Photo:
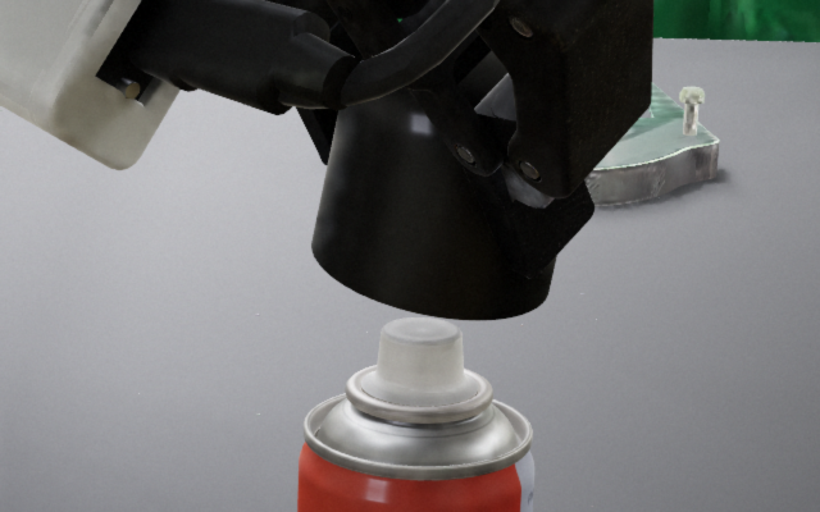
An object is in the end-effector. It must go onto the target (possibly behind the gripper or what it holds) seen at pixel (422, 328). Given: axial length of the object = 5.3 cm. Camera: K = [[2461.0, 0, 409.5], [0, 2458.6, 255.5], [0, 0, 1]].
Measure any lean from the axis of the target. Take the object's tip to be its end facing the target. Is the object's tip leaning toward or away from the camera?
It's leaning away from the camera.
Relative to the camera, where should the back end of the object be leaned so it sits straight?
Away from the camera
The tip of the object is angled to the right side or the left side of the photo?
It is angled to the left side.
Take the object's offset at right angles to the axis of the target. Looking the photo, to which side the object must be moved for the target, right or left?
Left
